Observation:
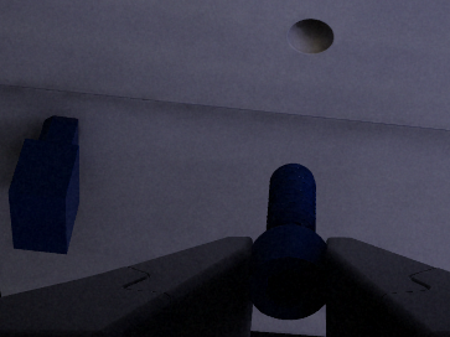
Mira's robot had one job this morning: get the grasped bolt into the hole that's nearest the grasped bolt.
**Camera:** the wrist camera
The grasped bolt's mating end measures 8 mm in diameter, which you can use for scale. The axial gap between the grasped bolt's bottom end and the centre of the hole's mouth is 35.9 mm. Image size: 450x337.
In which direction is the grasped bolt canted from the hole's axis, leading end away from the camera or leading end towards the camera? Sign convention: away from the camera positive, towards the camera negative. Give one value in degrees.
15
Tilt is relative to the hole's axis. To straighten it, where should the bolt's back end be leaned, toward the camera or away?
It should be leaned away from the camera.
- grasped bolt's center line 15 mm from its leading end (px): (290, 234)
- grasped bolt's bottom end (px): (292, 182)
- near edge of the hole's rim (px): (311, 19)
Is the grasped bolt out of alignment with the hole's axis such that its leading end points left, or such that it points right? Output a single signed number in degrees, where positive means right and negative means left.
0
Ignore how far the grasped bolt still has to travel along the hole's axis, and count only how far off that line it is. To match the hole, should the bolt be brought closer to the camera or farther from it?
Closer
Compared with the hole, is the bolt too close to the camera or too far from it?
Too far
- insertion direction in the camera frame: [0.00, -0.73, 0.69]
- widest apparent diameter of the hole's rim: 45 px
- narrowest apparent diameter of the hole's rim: 34 px
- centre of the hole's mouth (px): (310, 37)
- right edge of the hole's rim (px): (333, 38)
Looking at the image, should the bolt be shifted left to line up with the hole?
No
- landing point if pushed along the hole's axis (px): (298, 47)
